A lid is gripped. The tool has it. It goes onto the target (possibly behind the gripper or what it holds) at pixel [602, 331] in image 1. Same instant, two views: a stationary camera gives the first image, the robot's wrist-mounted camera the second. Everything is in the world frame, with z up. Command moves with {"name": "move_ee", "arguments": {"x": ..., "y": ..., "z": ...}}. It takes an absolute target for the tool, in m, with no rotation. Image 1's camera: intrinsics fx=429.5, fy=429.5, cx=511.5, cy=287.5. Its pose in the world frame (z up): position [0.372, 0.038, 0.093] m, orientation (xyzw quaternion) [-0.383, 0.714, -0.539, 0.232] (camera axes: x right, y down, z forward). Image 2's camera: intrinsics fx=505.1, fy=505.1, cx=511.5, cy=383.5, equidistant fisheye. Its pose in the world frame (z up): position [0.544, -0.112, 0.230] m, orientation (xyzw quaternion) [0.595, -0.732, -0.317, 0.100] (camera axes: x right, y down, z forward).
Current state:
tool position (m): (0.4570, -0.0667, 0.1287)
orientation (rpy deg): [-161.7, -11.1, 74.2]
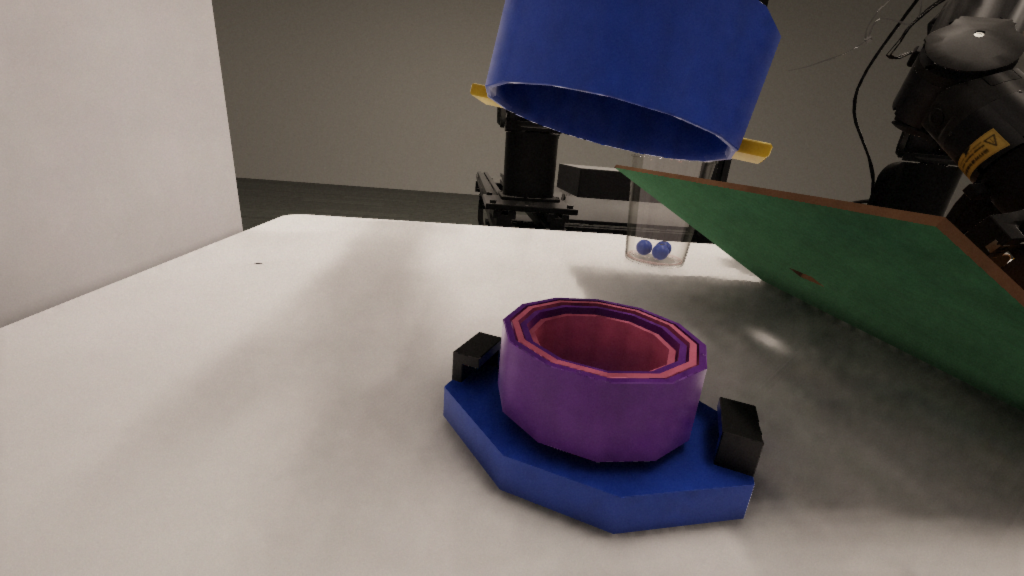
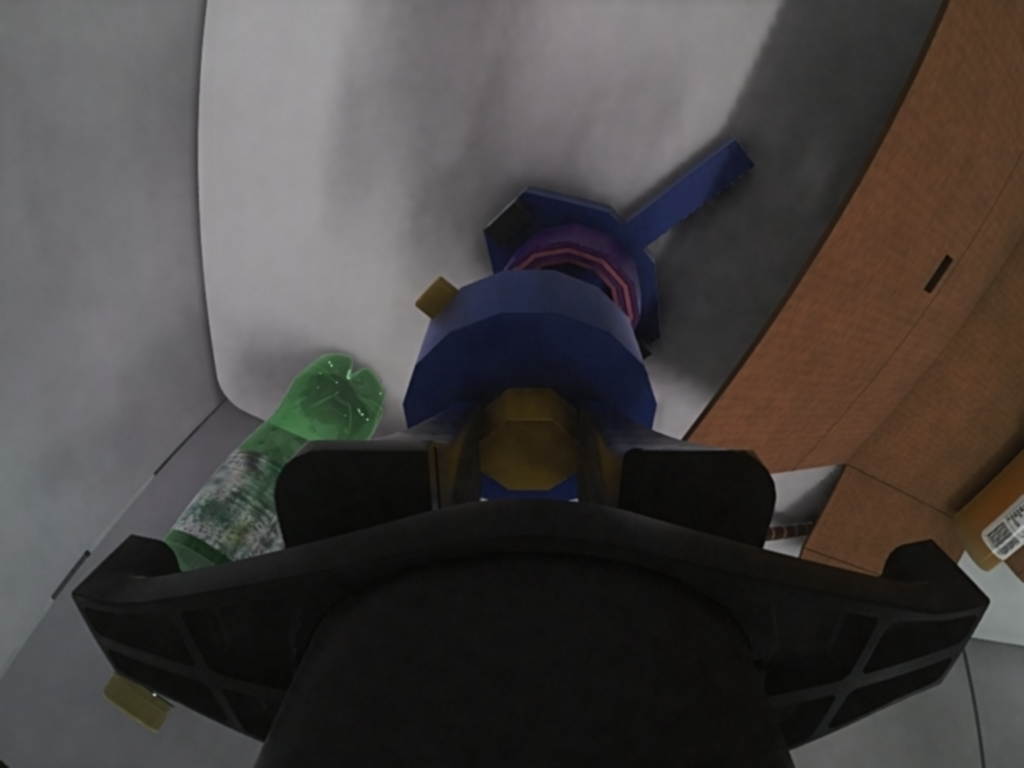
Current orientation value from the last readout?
[-161.7, -11.1, 74.2]

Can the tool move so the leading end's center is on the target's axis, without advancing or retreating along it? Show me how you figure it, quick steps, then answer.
Now at (0.4570, -0.0667, 0.1287)
Move by (-0.0097, -0.0010, 0.0000)
x: 0.4570 - 0.0097 = 0.4473
y: -0.0667 - 0.0010 = -0.0677
z: 0.1287 + 0.0000 = 0.1287
Answer: {"name": "move_ee", "arguments": {"x": 0.4473, "y": -0.0677, "z": 0.1287}}

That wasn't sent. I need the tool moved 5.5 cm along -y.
{"name": "move_ee", "arguments": {"x": 0.4570, "y": -0.1217, "z": 0.1287}}
